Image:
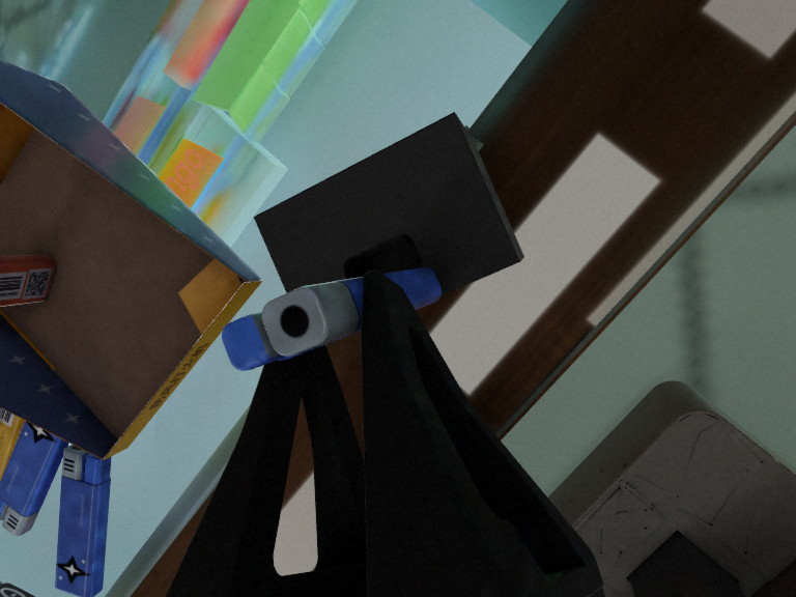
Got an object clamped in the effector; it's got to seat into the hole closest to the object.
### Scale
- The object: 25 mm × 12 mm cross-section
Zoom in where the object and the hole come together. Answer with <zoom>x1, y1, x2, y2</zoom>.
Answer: <zoom>280, 180, 600, 500</zoom>
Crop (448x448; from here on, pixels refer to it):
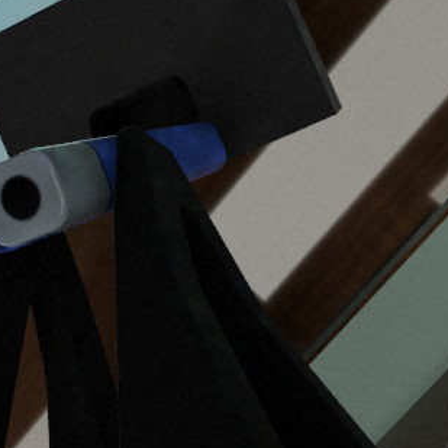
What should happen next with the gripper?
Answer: Swing the object's rear end 5° to the right, pivoting on its leading end. Move the object 11.3 mm to the left and 9.0 mm toward the top of the picture. Then guide it straight in.
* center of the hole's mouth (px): (142, 119)
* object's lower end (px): (175, 160)
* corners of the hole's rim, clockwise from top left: (83, 114), (179, 69), (204, 124), (106, 168)
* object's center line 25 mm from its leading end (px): (136, 171)
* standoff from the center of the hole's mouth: 11.3 mm
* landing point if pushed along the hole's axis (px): (185, 156)
